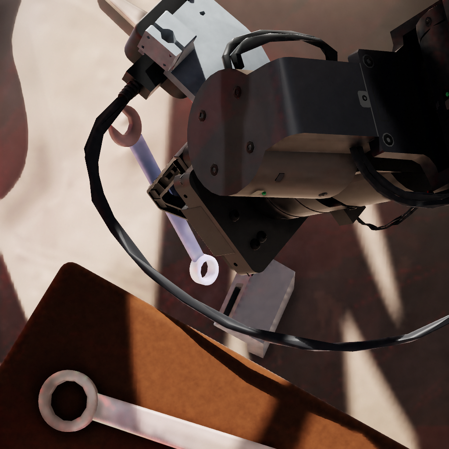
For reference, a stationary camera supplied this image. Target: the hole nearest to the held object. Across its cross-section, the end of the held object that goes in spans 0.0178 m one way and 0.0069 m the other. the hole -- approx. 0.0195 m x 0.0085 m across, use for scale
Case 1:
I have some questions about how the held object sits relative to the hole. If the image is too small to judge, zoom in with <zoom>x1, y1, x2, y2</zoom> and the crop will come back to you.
<zoom>80, 140, 270, 330</zoom>
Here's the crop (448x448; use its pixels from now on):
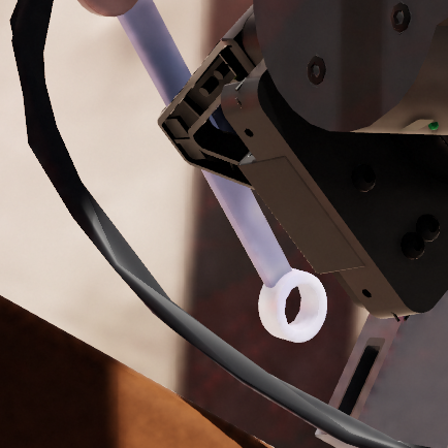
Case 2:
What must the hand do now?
Swing the held object's tail end 27° down in the image and 15° farther from the camera, pivoting on its leading end. Twist it 8° clockwise, as seen from its tail end. Move the held object 4.3 mm down in the image and 6.3 mm closer to the camera. Then push it straight in.
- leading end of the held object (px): (308, 332)
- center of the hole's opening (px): (358, 380)
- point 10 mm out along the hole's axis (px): (324, 362)
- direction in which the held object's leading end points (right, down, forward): [0.40, 0.76, 0.51]
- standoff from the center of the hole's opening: 15.1 mm
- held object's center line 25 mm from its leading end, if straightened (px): (223, 285)
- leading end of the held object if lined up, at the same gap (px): (307, 352)
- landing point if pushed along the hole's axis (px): (358, 360)
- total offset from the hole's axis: 7.7 mm
